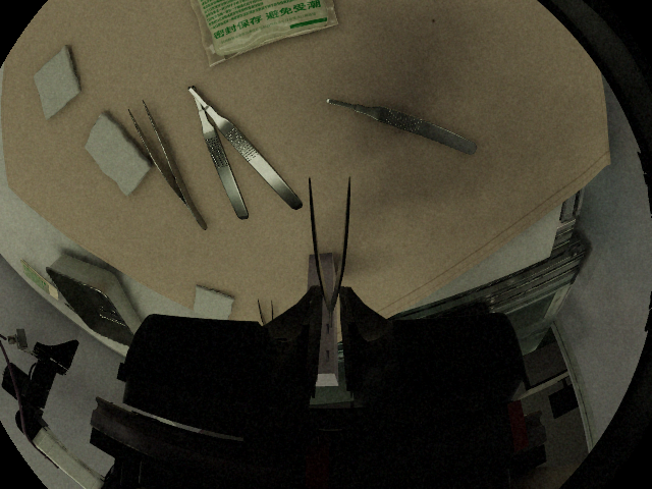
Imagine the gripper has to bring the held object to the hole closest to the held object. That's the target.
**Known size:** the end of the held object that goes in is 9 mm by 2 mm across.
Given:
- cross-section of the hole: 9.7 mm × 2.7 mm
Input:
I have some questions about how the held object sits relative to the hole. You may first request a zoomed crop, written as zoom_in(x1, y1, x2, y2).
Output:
zoom_in(280, 260, 390, 370)
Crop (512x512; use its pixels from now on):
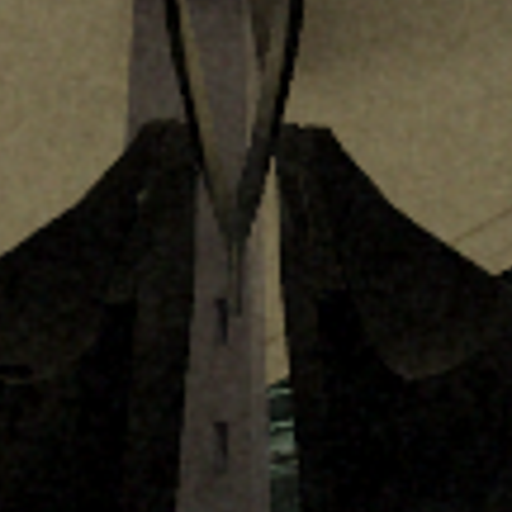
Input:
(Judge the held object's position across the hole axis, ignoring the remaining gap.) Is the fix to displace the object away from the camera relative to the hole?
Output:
Yes
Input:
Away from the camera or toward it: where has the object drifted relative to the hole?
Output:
Toward it
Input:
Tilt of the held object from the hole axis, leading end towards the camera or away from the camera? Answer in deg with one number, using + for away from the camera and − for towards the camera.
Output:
11
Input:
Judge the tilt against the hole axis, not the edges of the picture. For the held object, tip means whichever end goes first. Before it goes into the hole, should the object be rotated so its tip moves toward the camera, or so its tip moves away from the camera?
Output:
It should be rotated so its tip moves toward the camera.
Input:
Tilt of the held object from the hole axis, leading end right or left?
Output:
Left
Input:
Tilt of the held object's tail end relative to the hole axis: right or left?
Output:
Right
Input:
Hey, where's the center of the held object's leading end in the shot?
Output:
[234, 301]
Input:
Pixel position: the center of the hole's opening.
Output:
[220, 321]
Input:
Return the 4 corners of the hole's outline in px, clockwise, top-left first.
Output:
[212, 297], [227, 296], [228, 346], [212, 346]
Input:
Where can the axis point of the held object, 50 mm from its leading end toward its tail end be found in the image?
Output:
[233, 178]
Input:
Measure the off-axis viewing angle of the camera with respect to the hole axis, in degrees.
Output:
28°
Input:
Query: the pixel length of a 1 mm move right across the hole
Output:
5.9
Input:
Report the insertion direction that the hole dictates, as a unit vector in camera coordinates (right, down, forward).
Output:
[0.12, 0.72, 0.69]
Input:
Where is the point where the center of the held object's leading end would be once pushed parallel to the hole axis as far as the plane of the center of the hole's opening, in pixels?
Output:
[241, 328]
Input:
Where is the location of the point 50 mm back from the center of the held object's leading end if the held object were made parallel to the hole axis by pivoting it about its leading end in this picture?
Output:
[192, 119]
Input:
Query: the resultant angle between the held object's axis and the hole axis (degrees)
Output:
12°
